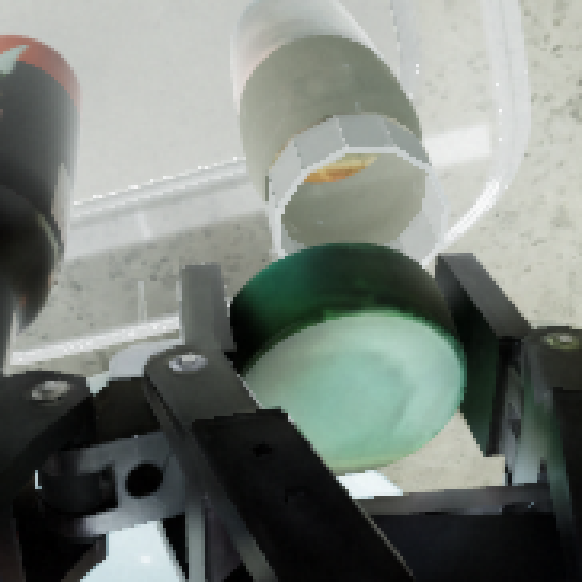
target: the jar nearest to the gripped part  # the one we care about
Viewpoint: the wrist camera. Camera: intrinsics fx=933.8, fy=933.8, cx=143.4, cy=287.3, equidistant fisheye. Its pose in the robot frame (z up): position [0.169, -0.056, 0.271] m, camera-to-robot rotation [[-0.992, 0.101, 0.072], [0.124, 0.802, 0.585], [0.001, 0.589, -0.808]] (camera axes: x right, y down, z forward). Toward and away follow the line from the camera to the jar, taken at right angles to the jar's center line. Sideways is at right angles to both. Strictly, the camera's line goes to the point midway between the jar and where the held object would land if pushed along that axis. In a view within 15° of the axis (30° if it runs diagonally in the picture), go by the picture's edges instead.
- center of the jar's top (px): (363, 225)
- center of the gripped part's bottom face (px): (332, 332)
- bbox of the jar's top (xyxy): [274, 146, 448, 298]
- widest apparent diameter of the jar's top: 180 px
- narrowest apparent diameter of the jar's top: 148 px
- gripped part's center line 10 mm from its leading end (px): (341, 371)
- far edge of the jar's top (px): (382, 294)
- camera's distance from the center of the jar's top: 18.9 cm
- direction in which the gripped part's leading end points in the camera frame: [-0.01, -0.63, 0.78]
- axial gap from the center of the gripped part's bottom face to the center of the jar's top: 27 mm
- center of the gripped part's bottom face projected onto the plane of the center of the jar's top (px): (310, 248)
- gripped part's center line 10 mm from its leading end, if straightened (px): (341, 369)
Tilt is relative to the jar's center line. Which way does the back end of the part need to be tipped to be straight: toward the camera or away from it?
The back end needs to be tipped toward the camera.
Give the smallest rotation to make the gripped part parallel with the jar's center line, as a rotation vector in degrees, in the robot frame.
[3, 0, 0]
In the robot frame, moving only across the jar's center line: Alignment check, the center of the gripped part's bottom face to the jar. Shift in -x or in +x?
-x
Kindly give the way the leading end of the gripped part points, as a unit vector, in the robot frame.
[0.00, -0.05, -1.00]
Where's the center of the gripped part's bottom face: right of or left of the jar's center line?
left
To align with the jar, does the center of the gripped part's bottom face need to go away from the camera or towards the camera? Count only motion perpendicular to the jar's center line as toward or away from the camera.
towards
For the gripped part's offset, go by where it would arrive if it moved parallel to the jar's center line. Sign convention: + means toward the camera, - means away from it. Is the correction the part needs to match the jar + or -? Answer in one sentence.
The correction is +.
